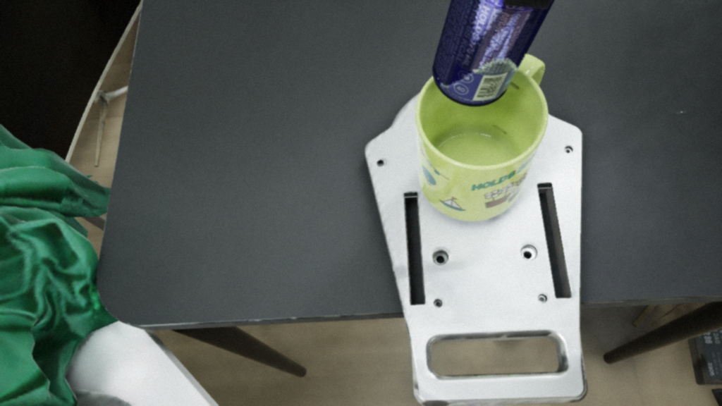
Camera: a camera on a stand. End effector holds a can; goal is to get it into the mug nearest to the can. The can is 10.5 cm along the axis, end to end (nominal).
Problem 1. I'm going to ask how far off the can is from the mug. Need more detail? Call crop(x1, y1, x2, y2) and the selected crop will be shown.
crop(300, 0, 570, 270)
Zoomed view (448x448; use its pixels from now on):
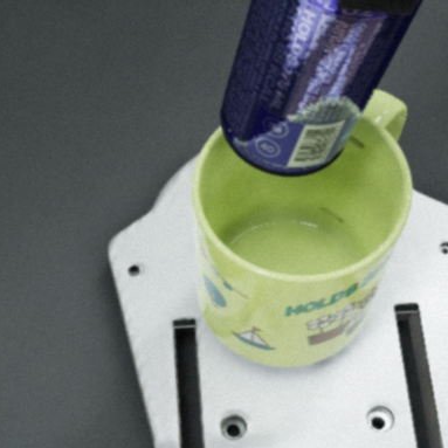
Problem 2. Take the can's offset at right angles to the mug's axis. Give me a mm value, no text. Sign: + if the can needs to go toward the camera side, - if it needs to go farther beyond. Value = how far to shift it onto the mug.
24
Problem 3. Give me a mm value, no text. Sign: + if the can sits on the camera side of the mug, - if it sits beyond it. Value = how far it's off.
-24
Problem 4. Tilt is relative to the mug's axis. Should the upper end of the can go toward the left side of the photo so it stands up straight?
Yes
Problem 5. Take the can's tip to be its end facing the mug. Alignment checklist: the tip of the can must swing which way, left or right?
right
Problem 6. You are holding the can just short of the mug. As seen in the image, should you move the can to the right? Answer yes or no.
Yes
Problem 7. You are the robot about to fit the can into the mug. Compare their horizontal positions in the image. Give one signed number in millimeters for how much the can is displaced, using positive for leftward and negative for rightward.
+10 mm
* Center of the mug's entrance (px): [300, 184]
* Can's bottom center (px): [283, 122]
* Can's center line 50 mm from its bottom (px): [318, 36]
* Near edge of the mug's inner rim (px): [288, 274]
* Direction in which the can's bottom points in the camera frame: [-0.05, 0.38, 0.92]
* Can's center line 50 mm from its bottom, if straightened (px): [294, 35]
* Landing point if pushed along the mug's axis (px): [282, 131]
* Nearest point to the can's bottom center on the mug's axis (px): [302, 175]
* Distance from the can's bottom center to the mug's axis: 26 mm
